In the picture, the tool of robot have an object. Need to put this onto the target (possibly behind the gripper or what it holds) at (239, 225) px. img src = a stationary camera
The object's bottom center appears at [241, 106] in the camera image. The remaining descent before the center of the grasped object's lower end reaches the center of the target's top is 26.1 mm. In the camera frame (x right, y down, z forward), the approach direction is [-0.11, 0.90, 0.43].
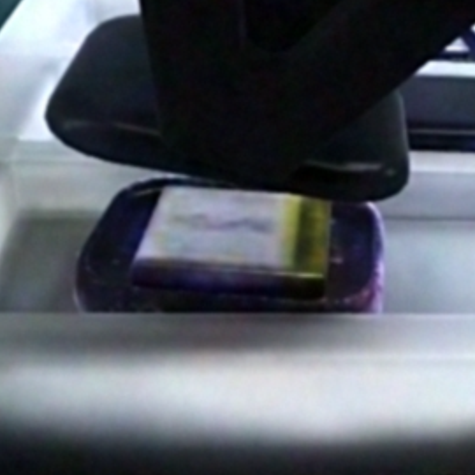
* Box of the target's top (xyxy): [127, 181, 331, 276]
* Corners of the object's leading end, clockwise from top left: [100, 16], [398, 77], [415, 217], [21, 148]
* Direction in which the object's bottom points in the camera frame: [-0.25, 0.83, 0.50]
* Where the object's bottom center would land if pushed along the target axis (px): [236, 269]

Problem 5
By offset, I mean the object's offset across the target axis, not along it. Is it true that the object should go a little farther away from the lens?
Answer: Yes

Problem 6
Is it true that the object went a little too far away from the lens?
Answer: No

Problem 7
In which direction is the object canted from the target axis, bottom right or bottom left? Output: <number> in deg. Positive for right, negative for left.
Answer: -7

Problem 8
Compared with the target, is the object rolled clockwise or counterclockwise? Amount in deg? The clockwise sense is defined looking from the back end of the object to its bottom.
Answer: Counterclockwise, 2 degrees

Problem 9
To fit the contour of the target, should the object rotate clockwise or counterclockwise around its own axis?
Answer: Clockwise

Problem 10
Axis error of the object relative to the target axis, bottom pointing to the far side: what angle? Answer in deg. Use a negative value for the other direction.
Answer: 7

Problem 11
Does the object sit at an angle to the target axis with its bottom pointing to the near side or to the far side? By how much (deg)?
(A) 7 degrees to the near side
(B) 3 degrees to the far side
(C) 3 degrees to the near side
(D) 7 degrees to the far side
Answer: D
